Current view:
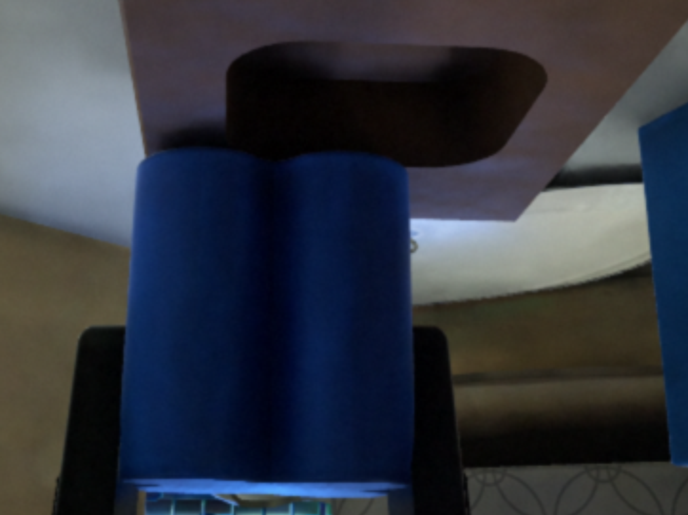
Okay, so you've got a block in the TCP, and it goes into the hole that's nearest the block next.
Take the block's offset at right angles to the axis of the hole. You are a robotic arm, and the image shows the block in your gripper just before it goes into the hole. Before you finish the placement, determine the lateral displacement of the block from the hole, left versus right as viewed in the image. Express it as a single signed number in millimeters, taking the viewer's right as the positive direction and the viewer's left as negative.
-14.0 mm
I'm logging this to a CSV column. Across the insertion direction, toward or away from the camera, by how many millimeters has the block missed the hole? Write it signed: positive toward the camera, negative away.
-21.5
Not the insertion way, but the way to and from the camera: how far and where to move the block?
21.5 mm closer to the camera
